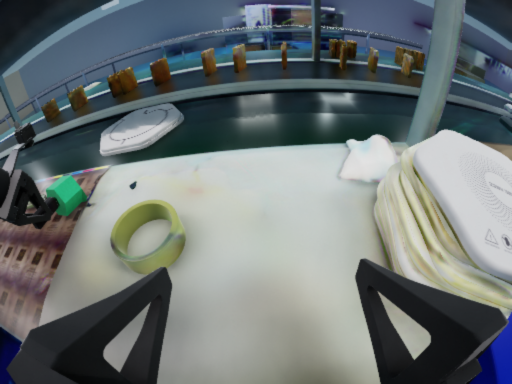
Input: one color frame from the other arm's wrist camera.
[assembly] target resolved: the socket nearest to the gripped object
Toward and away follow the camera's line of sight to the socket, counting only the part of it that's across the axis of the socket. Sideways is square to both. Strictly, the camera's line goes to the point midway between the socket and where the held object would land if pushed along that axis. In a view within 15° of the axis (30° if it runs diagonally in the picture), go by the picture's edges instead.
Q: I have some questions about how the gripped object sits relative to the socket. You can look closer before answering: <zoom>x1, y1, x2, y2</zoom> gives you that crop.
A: <zoom>0, 150, 100, 250</zoom>
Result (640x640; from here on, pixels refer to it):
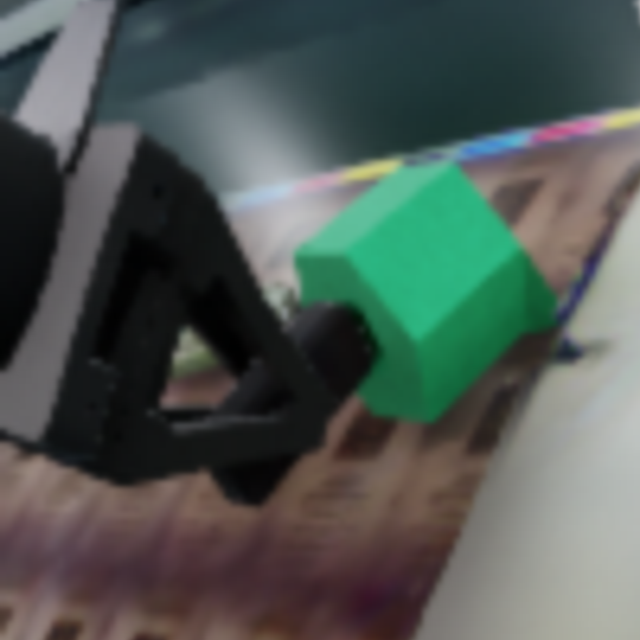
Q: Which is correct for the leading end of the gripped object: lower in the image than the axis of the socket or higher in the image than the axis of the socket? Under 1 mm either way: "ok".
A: Higher
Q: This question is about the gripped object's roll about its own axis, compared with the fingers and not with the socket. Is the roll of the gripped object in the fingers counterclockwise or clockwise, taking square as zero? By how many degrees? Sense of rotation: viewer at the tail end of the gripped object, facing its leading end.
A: Hard to tell from this view: somewhere between 10° clockwise and 27° counterclockwise. A closer look or another angle would help.
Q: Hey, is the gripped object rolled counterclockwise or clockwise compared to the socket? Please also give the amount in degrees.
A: Hard to tell from this view: somewhere between 35° clockwise and 2° counterclockwise. A closer look or another angle would help.
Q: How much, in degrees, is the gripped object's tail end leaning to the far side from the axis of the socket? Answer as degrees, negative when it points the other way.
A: 0
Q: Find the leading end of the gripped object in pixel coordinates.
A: [347, 328]
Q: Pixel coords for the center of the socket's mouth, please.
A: [359, 339]
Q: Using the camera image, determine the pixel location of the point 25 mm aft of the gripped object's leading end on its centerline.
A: [293, 391]
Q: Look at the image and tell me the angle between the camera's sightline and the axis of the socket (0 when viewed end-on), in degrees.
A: 65
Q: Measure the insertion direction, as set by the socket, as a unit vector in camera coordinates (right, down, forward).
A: [0.10, -0.54, 0.84]
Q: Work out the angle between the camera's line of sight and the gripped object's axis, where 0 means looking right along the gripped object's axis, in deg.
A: 65
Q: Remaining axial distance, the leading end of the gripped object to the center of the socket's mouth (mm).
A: 1.2 mm
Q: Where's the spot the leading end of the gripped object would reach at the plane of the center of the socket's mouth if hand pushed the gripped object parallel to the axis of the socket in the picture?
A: [350, 326]
